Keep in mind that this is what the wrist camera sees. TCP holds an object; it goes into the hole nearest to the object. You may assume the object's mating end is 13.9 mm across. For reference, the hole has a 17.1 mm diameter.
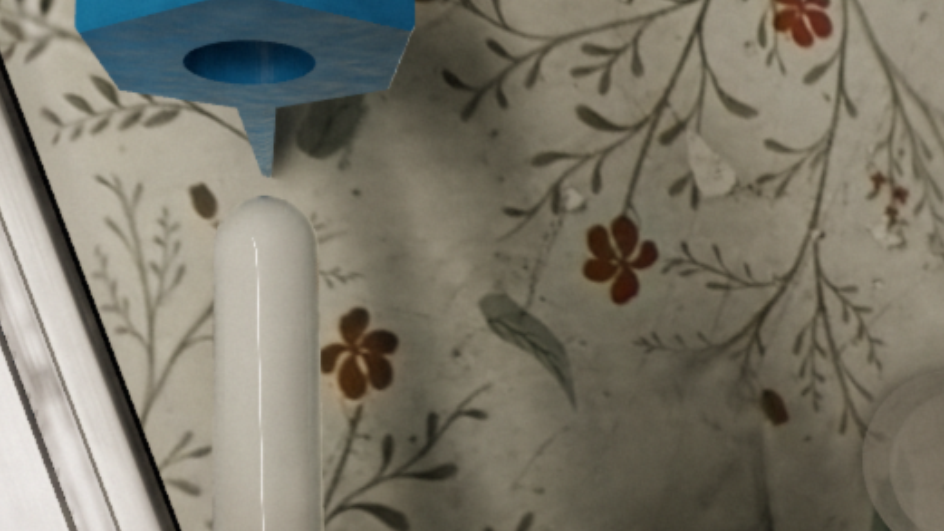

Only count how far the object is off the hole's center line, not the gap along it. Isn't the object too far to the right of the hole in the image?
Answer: Yes

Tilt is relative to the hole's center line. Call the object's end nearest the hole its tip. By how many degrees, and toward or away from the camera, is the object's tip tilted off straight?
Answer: 8 degrees, toward the camera.

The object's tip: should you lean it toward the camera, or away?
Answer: away

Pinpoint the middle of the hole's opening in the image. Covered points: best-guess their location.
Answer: [249, 64]

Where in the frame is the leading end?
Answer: [265, 195]

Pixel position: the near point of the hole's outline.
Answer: [248, 40]

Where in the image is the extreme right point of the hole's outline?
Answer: [315, 64]

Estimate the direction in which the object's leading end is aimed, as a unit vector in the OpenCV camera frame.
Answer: [-0.01, -1.00, -0.05]

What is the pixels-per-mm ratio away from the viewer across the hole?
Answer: 2.6

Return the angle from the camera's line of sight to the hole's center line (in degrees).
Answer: 71

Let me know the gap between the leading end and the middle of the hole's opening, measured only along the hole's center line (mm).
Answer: 17.5
